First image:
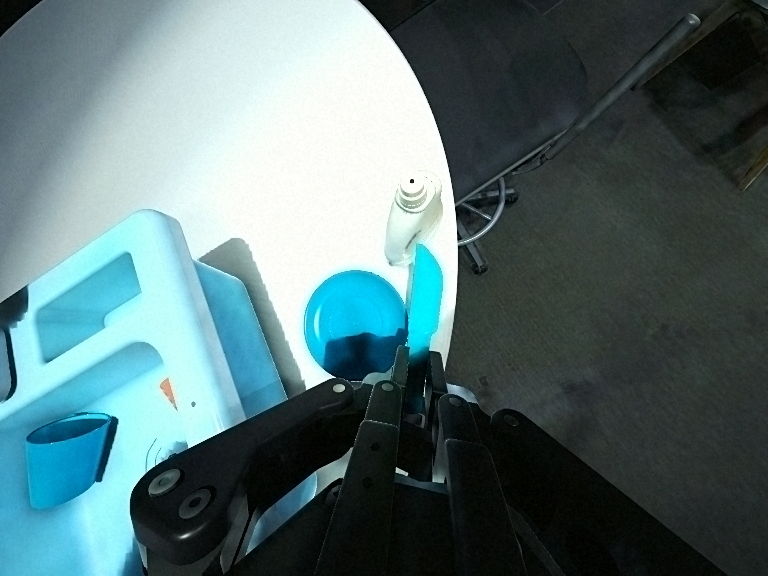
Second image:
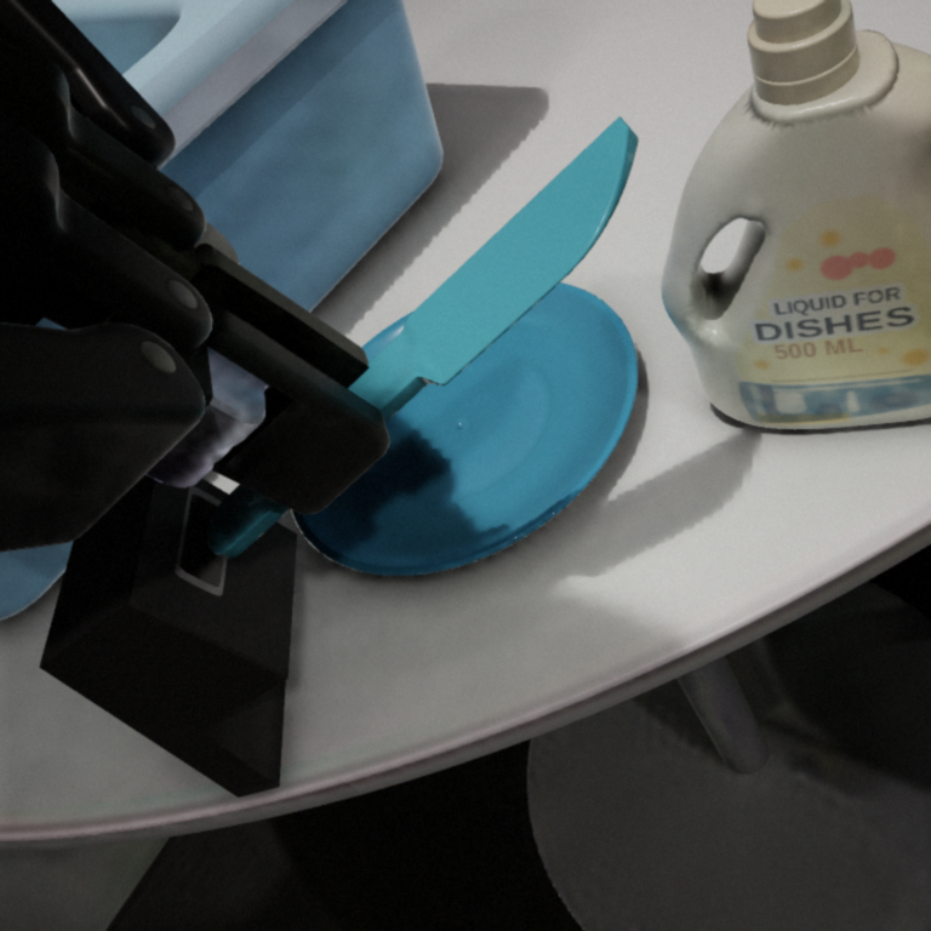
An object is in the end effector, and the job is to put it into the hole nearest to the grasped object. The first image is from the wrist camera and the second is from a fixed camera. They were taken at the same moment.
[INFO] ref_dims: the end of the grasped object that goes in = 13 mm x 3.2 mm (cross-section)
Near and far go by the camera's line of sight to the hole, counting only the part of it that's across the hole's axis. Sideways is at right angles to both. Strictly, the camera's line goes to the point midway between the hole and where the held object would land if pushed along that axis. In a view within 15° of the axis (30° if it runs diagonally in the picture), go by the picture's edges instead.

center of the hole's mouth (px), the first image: (407, 414)
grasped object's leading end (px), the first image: (410, 412)
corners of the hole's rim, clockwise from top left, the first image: (394, 403), (422, 415), (421, 426), (391, 413)
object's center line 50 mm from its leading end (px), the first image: (418, 340)
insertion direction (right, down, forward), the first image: [-0.23, 0.94, 0.26]
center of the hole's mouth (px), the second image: (205, 539)
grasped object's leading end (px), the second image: (212, 544)
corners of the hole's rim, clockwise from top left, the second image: (192, 491), (229, 512), (219, 589), (179, 569)
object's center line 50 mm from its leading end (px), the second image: (397, 372)
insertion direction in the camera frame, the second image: [-0.75, 0.50, 0.44]
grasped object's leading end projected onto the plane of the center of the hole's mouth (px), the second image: (208, 547)
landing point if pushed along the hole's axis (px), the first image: (409, 414)

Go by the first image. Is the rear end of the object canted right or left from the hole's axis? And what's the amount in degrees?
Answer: left, 10°

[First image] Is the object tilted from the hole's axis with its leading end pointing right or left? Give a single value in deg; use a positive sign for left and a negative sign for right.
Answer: -10

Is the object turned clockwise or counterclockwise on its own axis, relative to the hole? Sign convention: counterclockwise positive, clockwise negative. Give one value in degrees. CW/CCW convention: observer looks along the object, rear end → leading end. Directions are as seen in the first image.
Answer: +5

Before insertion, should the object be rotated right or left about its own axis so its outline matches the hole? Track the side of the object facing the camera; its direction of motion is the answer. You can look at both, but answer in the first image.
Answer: left

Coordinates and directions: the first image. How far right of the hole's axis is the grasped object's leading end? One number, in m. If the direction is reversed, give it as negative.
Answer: +0.001

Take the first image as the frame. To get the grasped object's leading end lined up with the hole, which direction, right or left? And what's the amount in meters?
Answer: left, 0.001 m

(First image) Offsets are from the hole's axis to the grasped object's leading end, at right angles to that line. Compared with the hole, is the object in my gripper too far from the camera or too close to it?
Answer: It's too far from the camera.

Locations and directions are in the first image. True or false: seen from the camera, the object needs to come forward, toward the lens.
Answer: True

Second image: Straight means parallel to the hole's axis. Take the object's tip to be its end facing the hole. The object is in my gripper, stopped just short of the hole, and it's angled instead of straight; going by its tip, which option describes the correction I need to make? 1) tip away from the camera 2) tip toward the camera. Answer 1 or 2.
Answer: 1

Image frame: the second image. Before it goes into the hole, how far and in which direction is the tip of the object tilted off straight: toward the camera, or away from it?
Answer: 8° toward the camera
